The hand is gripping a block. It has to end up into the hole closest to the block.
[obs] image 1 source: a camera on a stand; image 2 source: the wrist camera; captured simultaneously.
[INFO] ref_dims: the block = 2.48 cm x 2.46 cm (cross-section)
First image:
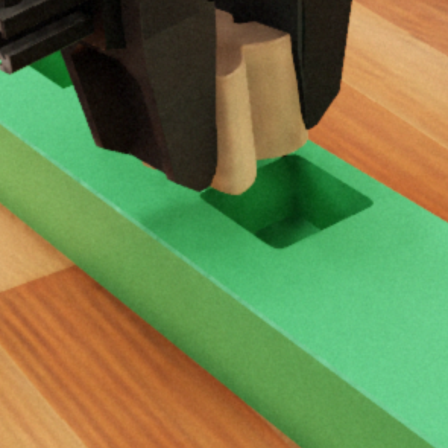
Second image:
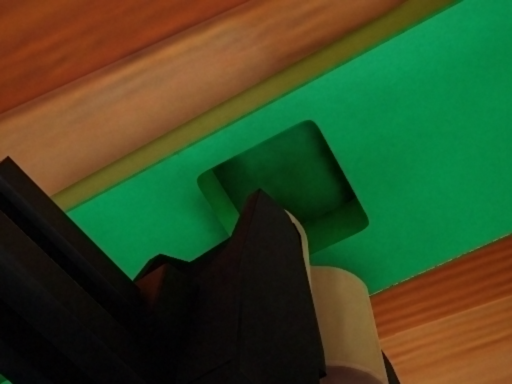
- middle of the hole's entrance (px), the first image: (286,199)
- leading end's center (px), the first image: (226,153)
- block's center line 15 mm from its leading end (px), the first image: (218,85)
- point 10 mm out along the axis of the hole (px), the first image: (286,156)
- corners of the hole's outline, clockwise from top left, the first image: (195,194), (294,152), (379,203), (277,251)
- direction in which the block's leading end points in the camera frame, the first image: [0.11, 0.87, 0.49]
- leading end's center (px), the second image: (277,284)
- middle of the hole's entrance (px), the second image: (283,202)
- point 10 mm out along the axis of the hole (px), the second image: (285,224)
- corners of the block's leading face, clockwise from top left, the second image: (183,279), (282,201), (370,288), (272,355)
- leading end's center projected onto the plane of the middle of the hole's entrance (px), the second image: (276,254)
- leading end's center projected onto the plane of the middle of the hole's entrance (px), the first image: (228,201)
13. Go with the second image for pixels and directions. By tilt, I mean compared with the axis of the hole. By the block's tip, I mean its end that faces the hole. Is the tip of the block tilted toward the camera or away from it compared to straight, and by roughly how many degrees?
Toward the camera, 4.0°
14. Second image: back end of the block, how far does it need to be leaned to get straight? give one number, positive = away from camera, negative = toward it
-4.0°
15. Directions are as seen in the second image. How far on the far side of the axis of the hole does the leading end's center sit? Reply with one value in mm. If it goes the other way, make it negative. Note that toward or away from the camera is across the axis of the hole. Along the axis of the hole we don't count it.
11.5
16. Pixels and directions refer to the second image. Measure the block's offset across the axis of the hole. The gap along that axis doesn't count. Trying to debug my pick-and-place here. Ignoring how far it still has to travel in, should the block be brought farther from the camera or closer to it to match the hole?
Closer
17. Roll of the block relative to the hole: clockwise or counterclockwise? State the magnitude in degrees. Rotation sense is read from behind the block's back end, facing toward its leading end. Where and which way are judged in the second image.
counterclockwise, 14.3 degrees
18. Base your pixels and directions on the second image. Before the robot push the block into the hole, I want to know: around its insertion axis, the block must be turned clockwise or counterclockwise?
Clockwise
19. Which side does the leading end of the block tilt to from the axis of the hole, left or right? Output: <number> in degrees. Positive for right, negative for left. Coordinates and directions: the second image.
1.4
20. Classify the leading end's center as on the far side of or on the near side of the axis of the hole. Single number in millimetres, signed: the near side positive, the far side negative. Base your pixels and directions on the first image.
0.5
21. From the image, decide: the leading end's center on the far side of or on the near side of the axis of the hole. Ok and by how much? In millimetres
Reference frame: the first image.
near side, 0.5 mm
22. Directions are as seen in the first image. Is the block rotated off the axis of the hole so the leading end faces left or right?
right
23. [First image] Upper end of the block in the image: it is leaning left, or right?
left
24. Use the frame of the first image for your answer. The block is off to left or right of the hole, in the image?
Left
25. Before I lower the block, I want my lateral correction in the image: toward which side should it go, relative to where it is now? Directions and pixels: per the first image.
The right.
